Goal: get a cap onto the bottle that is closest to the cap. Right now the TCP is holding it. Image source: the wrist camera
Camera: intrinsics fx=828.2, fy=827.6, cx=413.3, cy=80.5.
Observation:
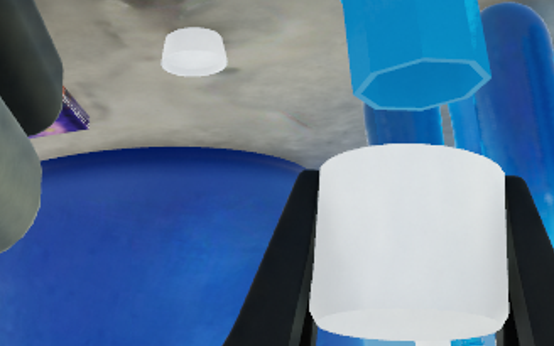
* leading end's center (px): (411, 178)

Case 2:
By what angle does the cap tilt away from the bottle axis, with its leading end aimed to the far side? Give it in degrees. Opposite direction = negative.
+4

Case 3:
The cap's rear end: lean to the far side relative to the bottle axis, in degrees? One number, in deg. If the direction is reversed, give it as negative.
-4
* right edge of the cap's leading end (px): (504, 177)
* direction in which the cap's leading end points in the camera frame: [0.02, -0.90, 0.44]

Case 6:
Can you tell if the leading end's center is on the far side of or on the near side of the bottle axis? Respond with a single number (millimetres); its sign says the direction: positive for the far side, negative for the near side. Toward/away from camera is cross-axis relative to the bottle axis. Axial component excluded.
-7

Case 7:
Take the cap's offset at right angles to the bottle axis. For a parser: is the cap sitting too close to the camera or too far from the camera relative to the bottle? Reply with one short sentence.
It is too close to the camera.
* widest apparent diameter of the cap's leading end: 185 px
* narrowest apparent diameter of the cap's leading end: 63 px

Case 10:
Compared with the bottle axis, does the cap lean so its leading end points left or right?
right
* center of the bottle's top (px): (422, 86)
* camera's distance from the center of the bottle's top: 15.1 cm
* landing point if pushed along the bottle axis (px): (397, 74)
